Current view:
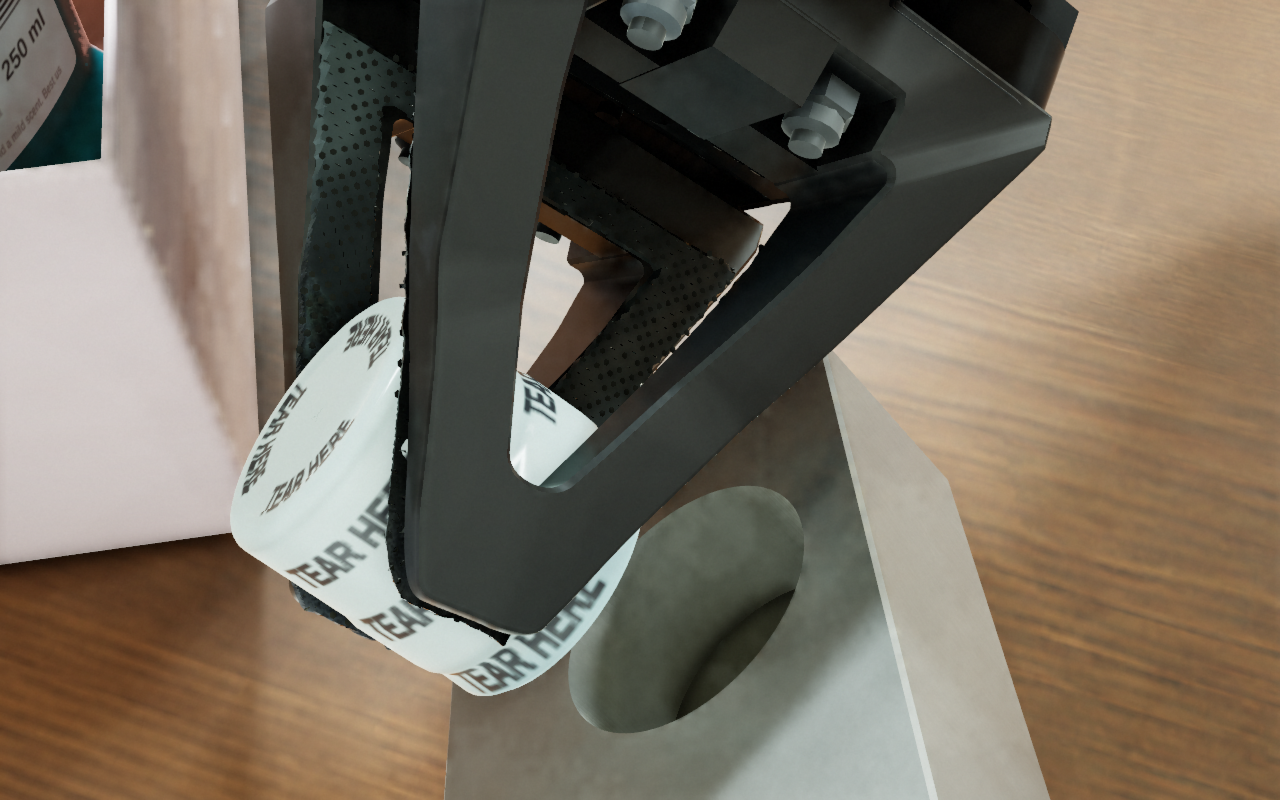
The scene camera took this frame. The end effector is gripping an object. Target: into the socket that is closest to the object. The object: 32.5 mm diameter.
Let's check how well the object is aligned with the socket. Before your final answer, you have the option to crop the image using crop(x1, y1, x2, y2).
crop(230, 30, 1000, 800)
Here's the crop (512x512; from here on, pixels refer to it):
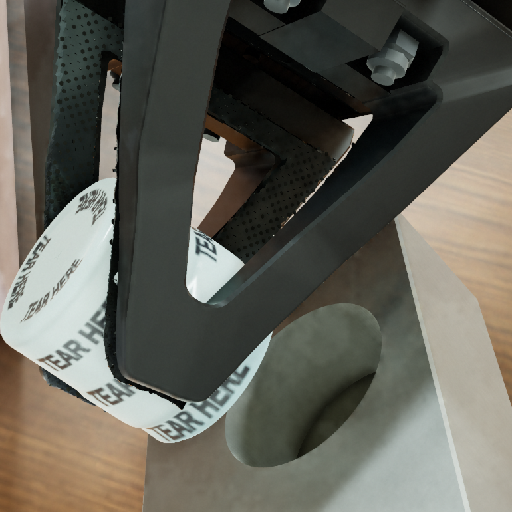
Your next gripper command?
Swing the object's back end 7.1° up in the image and 3.3° closer to the camera, pivoting on its leading end. Shift the object 0.72 cm up in the image and 0.19 cm closer to the camera. Then slide it straight in.
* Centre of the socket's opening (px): (300, 381)
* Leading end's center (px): (214, 360)
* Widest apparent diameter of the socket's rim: 198 px
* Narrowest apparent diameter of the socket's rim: 110 px
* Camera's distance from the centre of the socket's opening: 19.2 cm
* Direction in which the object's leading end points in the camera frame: [0.72, 0.55, 0.42]
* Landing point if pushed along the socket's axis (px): (268, 409)
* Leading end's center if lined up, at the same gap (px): (247, 332)
